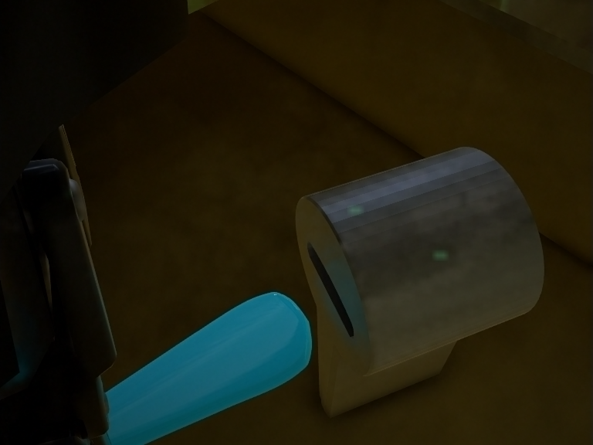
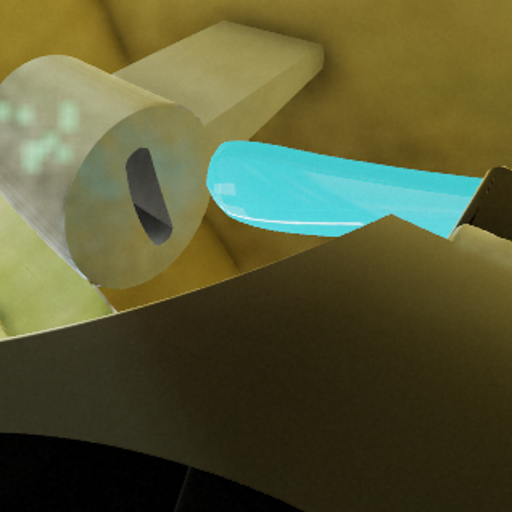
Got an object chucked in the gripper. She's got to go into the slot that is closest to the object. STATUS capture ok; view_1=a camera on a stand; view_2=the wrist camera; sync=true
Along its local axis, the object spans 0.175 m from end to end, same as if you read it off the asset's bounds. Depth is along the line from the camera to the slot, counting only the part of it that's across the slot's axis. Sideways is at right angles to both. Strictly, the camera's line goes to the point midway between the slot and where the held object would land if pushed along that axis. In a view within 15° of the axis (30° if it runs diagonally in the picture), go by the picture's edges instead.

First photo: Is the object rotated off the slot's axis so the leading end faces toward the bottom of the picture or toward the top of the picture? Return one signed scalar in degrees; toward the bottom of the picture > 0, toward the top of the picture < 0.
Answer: -9

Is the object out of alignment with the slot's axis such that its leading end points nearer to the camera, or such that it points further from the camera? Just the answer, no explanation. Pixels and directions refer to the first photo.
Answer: Nearer

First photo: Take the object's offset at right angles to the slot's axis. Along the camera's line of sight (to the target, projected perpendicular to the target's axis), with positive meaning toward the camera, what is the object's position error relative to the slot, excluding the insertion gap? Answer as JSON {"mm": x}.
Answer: {"mm": -14}

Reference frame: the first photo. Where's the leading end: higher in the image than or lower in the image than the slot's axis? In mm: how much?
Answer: Lower, 6 mm

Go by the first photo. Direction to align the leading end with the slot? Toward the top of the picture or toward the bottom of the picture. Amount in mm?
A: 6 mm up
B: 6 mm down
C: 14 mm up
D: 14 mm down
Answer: A
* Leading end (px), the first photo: [305, 317]
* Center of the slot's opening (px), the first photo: [329, 286]
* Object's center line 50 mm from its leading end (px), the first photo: [144, 404]
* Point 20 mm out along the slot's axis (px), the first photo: [253, 313]
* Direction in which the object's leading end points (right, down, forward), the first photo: [0.88, -0.48, -0.04]
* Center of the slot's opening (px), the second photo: [149, 201]
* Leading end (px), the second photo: [210, 180]
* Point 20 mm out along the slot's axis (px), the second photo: [215, 241]
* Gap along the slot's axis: 6 mm
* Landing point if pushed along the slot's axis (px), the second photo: [193, 171]
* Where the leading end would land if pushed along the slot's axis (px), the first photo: [325, 310]
